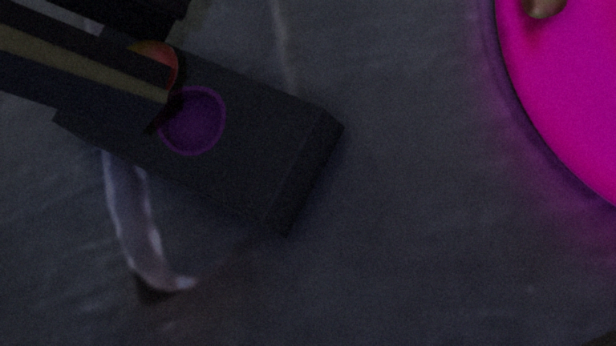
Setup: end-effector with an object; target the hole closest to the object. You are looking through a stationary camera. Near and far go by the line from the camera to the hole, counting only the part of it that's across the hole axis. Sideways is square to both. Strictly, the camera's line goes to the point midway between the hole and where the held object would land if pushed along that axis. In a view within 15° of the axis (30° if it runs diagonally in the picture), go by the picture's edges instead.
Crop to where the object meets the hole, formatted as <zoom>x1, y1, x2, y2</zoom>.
<zoom>90, 30, 240, 180</zoom>
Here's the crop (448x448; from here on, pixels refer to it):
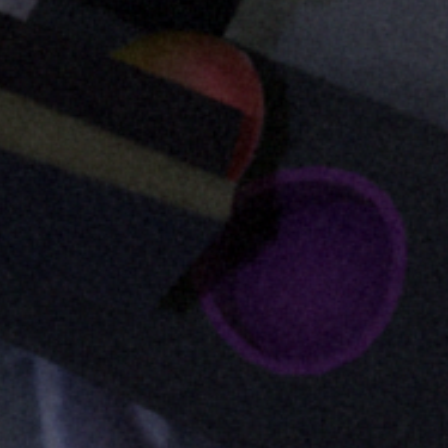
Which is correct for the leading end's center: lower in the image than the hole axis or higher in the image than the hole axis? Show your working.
Leading end at (189, 130), hole at (296, 269)
Gap along the axis ≈ 22.2 mm
Pushed straight in, it lands at (303, 216)
Its miss has a component of 47.3 px up in the image
Scale that way ≈ 10.11 px/mm
Offset = 47.3 / 10.11 = 4.7 mm
Answer: Higher
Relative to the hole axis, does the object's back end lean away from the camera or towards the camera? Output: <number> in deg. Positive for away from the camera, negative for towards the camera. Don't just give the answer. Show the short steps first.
Leading end at (189, 130)
10 mm back along its center line: (120, 90)
If it were straight, that would be at (134, 88)
The difference has a component of 11.0 px away from the camera
At about 8.35 px/mm, that's 11.0 / 8.35 = 1.3 mm
Its back end leans asin(1.3 / 10) = 7° that way, so its leading end points towards the camera
Answer: 7
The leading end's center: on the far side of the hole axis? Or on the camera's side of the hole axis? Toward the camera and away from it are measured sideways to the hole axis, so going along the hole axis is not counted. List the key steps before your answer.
Leading end at (189, 130), hole at (296, 269)
Gap along the axis ≈ 22.2 mm
Pushed straight in, it lands at (303, 216)
Its miss has a component of 26.3 px away from the camera
Scale that way ≈ 8.11 px/mm
Offset = 26.3 / 8.11 = 3.2 mm
Answer: Far side
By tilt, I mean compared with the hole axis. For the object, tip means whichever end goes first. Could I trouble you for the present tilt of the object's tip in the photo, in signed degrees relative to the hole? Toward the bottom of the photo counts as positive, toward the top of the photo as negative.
-5°
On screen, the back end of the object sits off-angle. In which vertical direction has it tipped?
Down
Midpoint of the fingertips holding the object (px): (209, 76)
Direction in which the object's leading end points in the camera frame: [0.55, 0.32, 0.77]
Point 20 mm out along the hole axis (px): (192, 194)
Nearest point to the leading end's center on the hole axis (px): (181, 185)
